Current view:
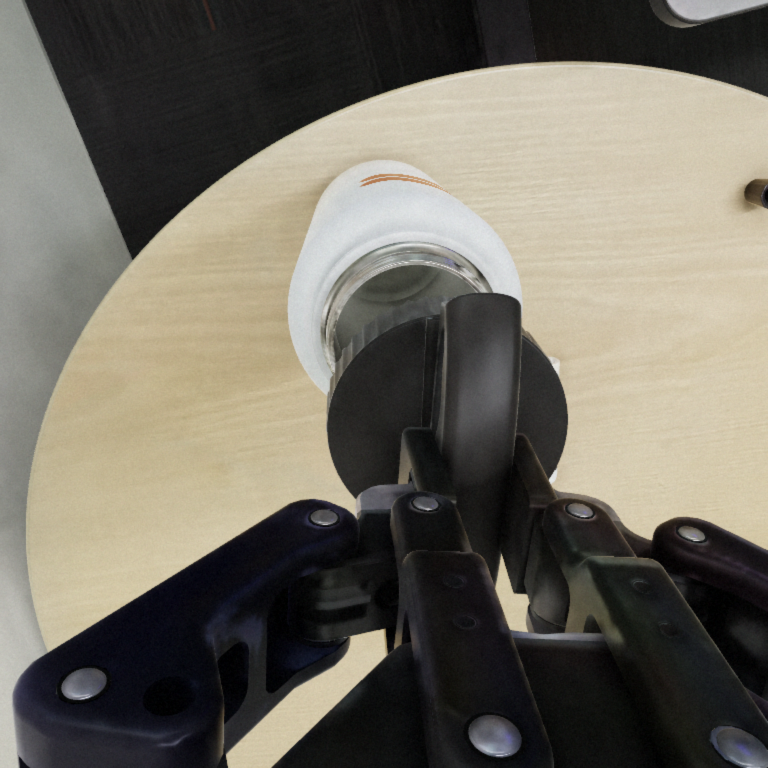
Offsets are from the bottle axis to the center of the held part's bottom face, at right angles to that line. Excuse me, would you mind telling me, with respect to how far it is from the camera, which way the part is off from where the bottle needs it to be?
Too far from the camera
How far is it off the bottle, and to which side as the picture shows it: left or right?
2.4 mm to the right
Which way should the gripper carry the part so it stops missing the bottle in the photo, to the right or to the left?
It should carry it to the left.
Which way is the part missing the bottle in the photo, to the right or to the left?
It's missing it to the right.
